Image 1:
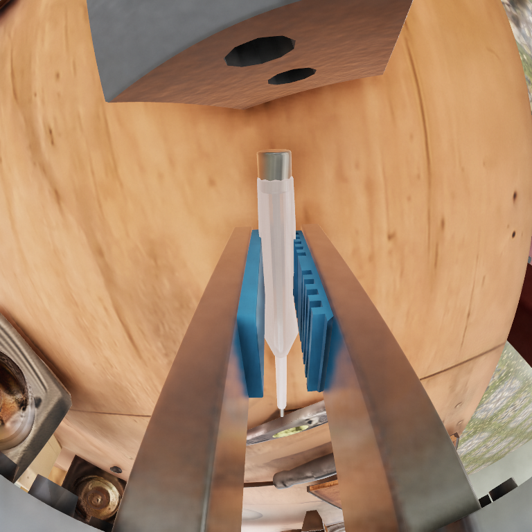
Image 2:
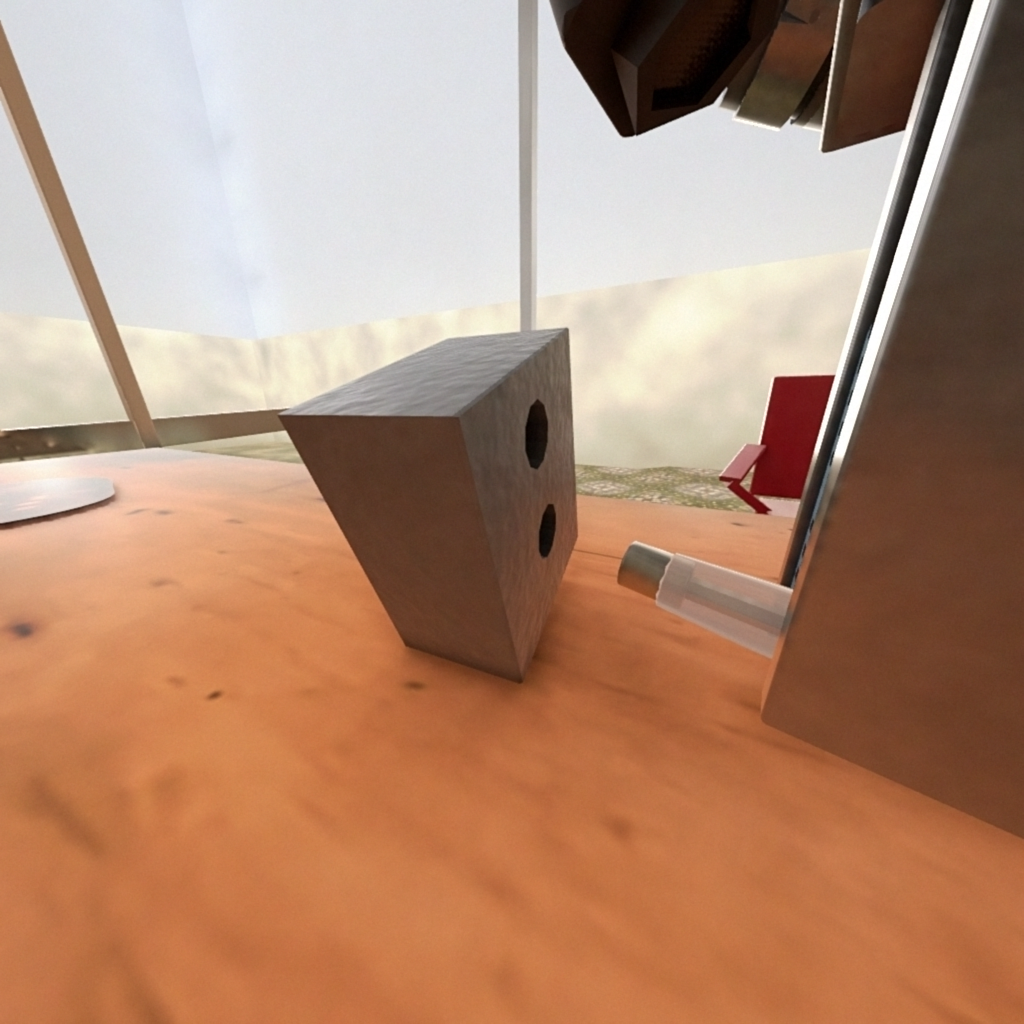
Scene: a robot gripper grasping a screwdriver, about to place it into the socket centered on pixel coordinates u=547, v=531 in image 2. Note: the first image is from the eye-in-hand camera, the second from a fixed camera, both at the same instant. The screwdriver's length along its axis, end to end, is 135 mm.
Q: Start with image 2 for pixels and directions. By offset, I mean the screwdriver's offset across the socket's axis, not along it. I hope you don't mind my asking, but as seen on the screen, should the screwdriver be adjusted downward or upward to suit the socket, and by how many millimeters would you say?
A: Upward, 4.0 mm
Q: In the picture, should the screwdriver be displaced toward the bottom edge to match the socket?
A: No
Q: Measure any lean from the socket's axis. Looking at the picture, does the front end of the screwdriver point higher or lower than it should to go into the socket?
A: higher
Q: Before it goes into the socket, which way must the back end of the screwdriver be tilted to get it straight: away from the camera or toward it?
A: The back end must be tilted 9° away from the camera.
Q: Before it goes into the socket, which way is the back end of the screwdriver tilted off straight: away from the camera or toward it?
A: The back end is tilted 9° toward the camera.
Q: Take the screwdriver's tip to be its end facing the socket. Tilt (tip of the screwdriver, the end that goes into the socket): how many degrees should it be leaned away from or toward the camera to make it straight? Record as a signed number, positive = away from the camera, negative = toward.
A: -9°
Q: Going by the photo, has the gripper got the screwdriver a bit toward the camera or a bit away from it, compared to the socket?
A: A bit toward the camera, 9.1 mm.
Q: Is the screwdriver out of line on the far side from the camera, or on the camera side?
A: On the camera side, 9.1 mm.
